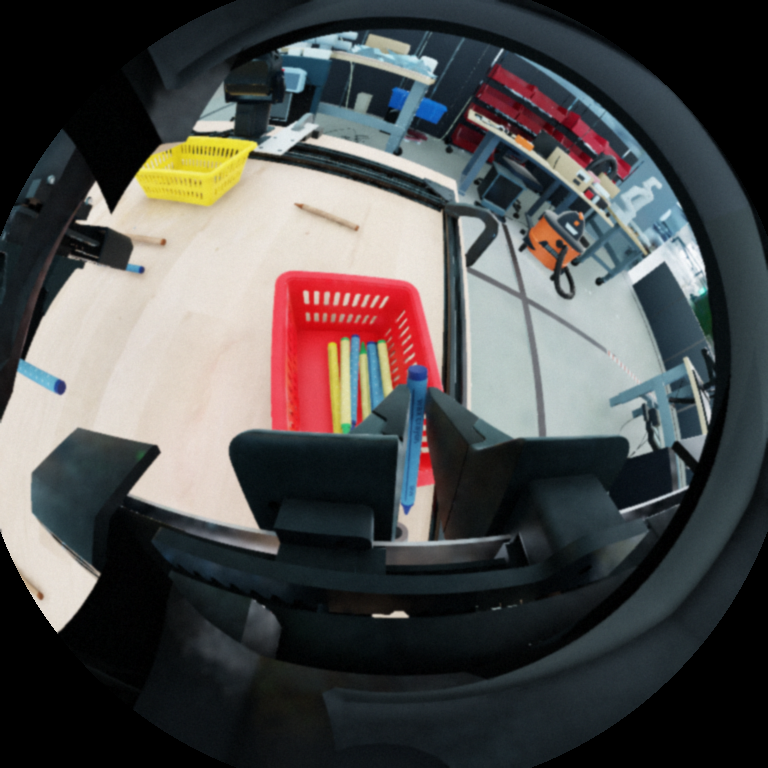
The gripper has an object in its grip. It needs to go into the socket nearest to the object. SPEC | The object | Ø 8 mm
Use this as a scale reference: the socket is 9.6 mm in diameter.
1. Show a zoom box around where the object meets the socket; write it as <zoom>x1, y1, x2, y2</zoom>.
<zoom>360, 460, 460, 560</zoom>
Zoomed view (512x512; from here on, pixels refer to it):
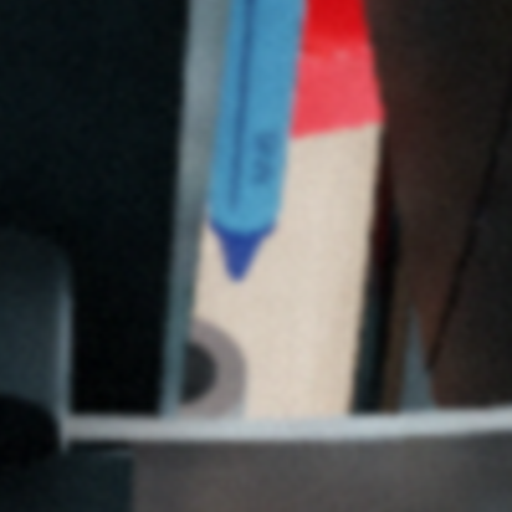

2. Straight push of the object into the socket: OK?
No. Swing the object's tail end 3° away from the viewer, pivoting on its leading end. Shift the object 6.3 mm to the left and 7.0 mm toward the viewer. Then slide it straight in.
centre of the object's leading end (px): (236, 275)
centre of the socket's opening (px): (175, 371)
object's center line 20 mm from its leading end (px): (247, 168)
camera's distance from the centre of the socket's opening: 17.3 cm
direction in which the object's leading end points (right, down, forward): [0.00, 0.87, 0.49]
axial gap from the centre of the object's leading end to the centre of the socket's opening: 10.1 mm
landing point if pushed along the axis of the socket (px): (232, 326)
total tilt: 3°
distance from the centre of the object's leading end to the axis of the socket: 9.4 mm
